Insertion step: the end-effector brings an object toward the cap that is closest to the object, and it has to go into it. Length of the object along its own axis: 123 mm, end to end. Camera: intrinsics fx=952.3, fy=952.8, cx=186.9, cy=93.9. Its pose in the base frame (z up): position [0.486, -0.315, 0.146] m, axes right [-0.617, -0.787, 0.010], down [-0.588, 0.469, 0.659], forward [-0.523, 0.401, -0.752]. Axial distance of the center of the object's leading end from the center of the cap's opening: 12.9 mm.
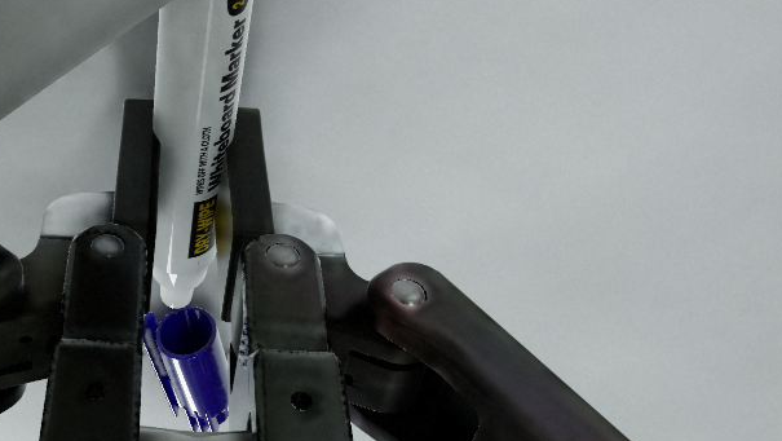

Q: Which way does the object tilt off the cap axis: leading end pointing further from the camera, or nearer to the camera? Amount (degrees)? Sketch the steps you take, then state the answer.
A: Leading end at [174, 310]
50 mm back along its center line: [187, 183]
If it were straight, that would be at [125, 164]
The difference has a component of 31.9 px nearer to the camera
At about 3.5 px/mm, that's 31.9 / 3.5 = 9.1 mm
Its back end leans asin(9.1 / 50) = 10° that way, so its leading end points further from the camera
Final answer: further, 10°
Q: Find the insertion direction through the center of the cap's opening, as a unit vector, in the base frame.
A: [-0.89, 0.46, 0.01]
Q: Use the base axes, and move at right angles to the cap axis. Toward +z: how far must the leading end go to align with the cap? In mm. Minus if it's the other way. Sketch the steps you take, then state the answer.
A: Move to the right ≈ 0.9 mm, along [-0.44, -0.86, -0.26]
Move further from the camera ≈ 2.9 mm, along [0.11, 0.23, -0.97]
z: 0.9 × -0.26 + 2.9 × -0.97 = -3.0 mm
Final answer: -3.0
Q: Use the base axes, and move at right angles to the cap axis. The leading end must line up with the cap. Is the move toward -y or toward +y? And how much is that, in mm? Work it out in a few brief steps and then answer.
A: Move to the right ≈ 0.9 mm, along [-0.44, -0.86, -0.26]
Move further from the camera ≈ 2.9 mm, along [0.11, 0.23, -0.97]
y: 0.9 × -0.86 + 2.9 × 0.23 = -0.1 mm
Final answer: -y, 0.1 mm
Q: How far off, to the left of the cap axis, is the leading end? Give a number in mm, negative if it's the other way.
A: 0.9
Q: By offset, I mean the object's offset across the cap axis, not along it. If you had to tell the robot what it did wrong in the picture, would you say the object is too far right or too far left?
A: I'd say it's too far left.
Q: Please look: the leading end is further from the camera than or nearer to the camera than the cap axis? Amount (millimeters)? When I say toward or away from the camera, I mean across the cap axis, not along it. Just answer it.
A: nearer, 2.9 mm
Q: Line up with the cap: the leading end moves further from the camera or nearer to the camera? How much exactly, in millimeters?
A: further, 2.9 mm
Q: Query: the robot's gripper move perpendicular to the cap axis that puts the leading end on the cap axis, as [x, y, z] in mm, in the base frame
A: [-0.1, -0.1, -3.0]
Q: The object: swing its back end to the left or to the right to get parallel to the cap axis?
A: left
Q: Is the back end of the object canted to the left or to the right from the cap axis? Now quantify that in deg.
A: right, 12°
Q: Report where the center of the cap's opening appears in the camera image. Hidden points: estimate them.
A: [185, 331]
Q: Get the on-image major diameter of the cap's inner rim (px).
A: 54 px
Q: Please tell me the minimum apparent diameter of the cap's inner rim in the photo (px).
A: 44 px
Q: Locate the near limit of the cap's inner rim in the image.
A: [192, 353]
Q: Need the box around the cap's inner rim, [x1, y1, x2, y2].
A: [160, 309, 211, 354]
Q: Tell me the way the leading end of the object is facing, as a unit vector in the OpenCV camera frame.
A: [-0.06, 0.67, 0.74]
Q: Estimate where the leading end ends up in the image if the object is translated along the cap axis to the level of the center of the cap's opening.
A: [185, 342]
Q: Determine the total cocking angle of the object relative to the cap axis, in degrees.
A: 16°
